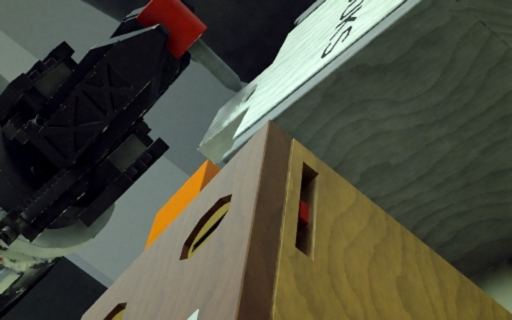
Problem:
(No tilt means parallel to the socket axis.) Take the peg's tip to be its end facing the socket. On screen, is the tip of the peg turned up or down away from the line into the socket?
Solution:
down
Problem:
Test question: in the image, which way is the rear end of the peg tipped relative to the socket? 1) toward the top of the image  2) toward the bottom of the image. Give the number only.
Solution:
1
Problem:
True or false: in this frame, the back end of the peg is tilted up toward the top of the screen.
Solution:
True
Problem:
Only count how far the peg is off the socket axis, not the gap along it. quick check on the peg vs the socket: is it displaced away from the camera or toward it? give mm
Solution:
away from the camera, 10.2 mm
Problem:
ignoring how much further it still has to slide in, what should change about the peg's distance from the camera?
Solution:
make it closer
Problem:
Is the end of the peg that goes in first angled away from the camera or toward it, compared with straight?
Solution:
toward
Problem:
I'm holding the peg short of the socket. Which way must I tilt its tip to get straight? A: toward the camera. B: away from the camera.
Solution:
B
